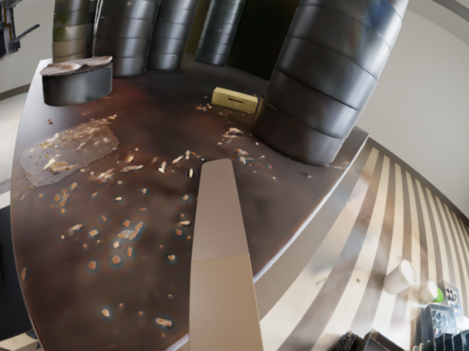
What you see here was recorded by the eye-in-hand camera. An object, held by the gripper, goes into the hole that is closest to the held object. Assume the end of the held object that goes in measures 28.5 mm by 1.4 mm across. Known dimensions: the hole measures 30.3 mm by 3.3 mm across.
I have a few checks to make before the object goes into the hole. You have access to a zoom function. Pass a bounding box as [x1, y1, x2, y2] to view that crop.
[120, 50, 370, 300]
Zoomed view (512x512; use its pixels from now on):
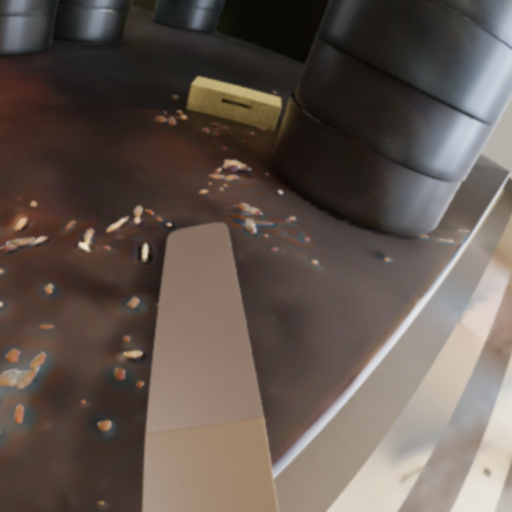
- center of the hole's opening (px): (237, 104)
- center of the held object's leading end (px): (197, 226)
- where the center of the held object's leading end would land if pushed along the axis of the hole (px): (235, 101)

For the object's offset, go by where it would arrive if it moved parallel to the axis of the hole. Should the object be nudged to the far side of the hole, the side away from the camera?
Yes

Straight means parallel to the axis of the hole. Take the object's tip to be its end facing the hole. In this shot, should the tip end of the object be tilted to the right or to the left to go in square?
It should be tilted to the right.

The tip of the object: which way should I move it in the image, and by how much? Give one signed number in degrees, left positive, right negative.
-7°

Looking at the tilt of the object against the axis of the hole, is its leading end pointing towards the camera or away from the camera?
away

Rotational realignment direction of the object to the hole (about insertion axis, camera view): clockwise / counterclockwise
clockwise

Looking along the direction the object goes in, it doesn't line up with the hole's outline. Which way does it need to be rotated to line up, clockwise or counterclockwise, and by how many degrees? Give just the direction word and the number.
clockwise 23
